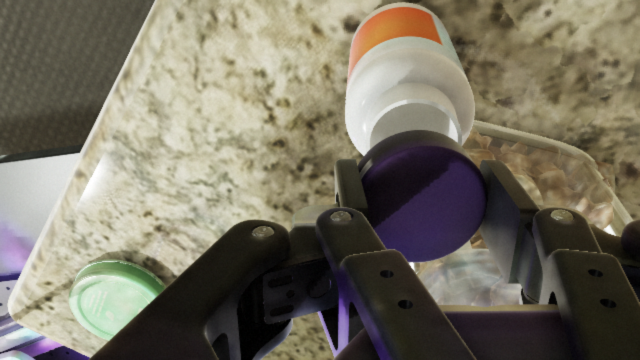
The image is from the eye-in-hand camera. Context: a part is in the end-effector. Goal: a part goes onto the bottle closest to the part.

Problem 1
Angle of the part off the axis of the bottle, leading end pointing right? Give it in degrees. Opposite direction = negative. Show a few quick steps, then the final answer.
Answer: Leading end at (412,186)
10 mm back along its center line: (419,202)
If it were straight, that would be at (414,204)
The difference has a component of 4.9 px right
At about 3.33 px/mm, that's 4.9 / 3.33 = 1.5 mm
Its rear end leans asin(1.5 / 10) = 9° that way, so its leading end points left
=> -9

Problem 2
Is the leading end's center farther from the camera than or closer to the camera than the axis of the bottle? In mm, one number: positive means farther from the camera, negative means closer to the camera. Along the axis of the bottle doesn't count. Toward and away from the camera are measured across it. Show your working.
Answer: Leading end at (412,186), bottle at (413,143)
Gap along the axis ≈ 24.3 mm
Pushed straight on, it lands at (408,150)
Its miss has a component of 6.8 px farther from the camera
Scale that way ≈ 2.46 px/mm
Offset = 6.8 / 2.46 = 2.8 mm
=> 2.8

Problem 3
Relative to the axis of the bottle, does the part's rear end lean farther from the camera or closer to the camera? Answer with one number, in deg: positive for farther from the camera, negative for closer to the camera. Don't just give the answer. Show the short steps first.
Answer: Leading end at (412,186)
10 mm back along its center line: (419,202)
If it were straight, that would be at (414,204)
The difference has a component of 1.2 px closer to the camera
At about 2.72 px/mm, that's 1.2 / 2.72 = 0.4 mm
Its rear end leans asin(0.4 / 10) = 2° that way, so its leading end points farther from the camera
=> -2
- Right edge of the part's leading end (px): (474,174)
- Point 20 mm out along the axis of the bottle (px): (417,171)
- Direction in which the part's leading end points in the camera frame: [-0.05, -0.46, 0.89]
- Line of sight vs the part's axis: 31°
